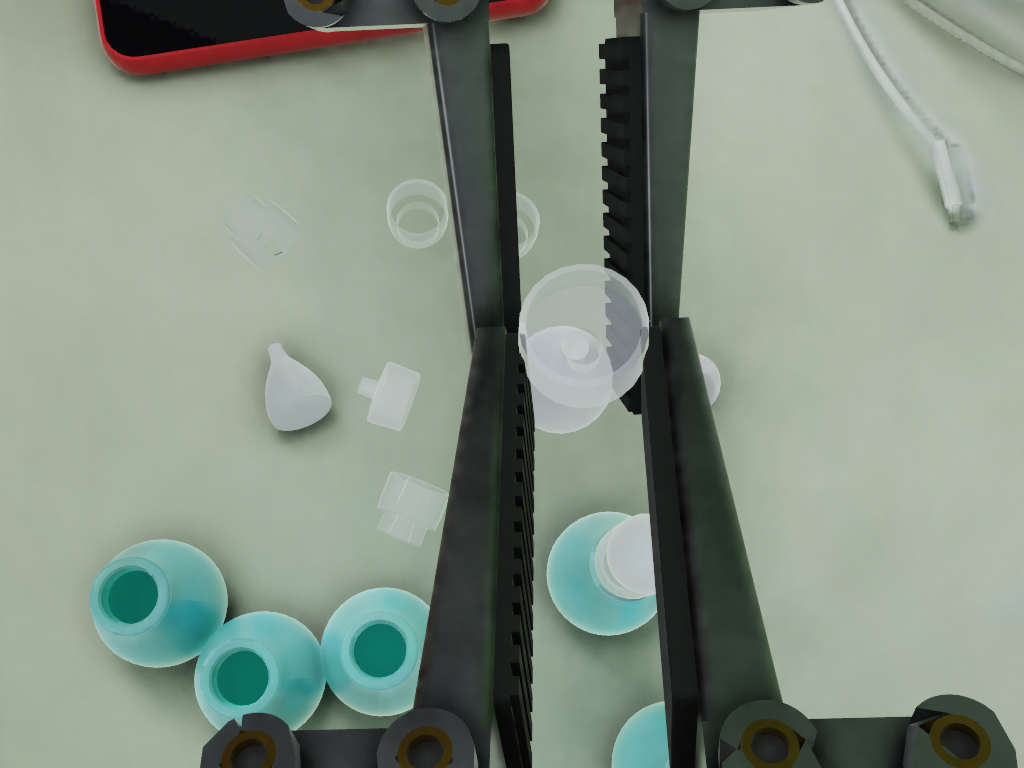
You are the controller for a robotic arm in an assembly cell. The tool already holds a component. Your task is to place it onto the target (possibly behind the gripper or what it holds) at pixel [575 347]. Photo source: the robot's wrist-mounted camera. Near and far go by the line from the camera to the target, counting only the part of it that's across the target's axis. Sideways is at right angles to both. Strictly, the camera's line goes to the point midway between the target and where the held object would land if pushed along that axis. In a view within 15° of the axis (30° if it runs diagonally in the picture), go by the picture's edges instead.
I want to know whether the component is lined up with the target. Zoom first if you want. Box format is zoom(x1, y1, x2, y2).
zoom(500, 320, 650, 470)
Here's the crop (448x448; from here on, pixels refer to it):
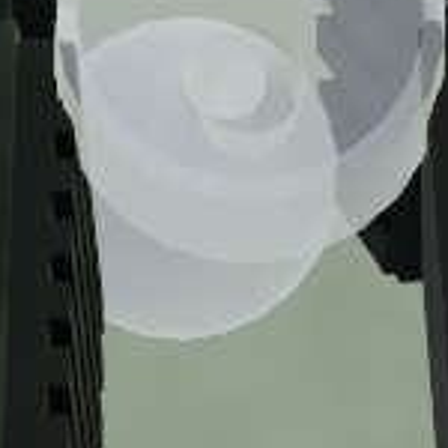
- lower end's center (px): (248, 111)
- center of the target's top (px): (225, 80)
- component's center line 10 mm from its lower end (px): (249, 55)
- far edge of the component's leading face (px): (268, 67)
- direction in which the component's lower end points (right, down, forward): [0.05, 0.26, 0.96]
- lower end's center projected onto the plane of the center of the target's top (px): (229, 149)
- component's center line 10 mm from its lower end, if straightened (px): (273, 60)
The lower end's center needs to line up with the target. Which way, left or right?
left
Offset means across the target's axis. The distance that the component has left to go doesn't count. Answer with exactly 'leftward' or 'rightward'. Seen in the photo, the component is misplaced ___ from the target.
rightward
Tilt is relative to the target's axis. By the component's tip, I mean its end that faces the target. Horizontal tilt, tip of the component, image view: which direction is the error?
Right
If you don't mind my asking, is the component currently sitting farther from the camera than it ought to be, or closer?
closer
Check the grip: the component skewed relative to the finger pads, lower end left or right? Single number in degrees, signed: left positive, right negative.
2
